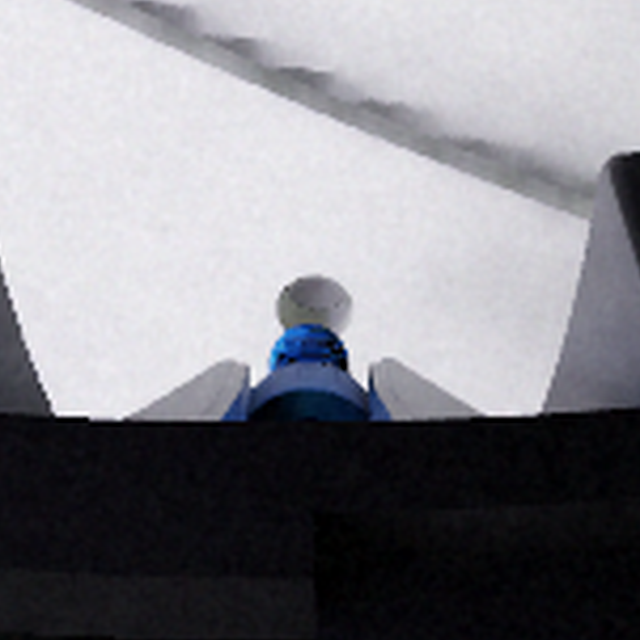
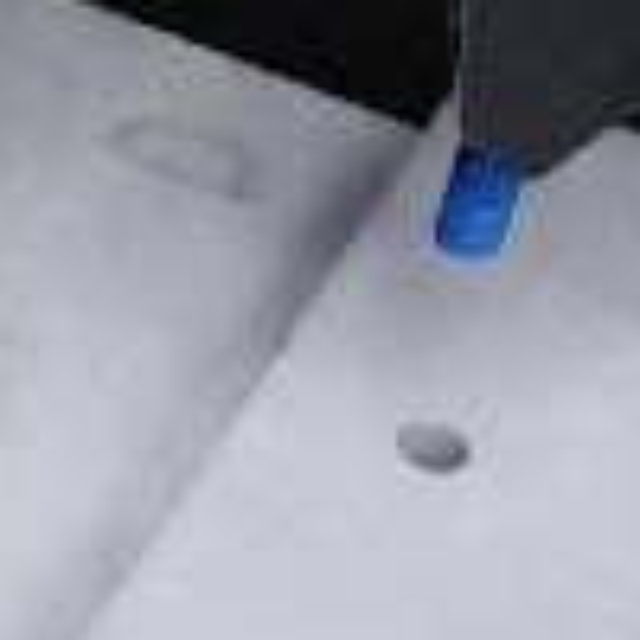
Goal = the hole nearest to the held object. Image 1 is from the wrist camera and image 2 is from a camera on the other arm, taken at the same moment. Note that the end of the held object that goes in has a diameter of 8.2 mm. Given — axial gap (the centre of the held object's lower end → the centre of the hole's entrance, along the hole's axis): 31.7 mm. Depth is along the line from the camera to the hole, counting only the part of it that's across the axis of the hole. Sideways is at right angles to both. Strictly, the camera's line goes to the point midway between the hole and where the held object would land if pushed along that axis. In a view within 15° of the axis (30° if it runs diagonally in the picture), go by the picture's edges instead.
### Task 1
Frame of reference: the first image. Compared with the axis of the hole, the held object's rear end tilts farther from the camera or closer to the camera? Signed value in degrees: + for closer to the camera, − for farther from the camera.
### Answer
+2.1
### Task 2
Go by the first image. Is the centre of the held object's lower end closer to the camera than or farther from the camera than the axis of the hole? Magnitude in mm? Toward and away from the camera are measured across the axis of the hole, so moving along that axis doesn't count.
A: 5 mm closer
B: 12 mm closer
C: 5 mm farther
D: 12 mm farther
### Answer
A
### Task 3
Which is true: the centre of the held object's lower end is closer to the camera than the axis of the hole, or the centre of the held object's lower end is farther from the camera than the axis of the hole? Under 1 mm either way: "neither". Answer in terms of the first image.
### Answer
closer
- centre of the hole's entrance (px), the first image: (315, 310)
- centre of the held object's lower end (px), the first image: (309, 358)
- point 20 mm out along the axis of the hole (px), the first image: (312, 364)
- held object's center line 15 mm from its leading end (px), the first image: (308, 404)
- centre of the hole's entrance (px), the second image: (433, 445)
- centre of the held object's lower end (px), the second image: (466, 239)
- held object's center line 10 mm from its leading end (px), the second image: (488, 170)
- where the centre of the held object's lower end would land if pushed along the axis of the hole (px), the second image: (392, 442)
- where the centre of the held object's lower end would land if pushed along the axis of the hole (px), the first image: (313, 272)
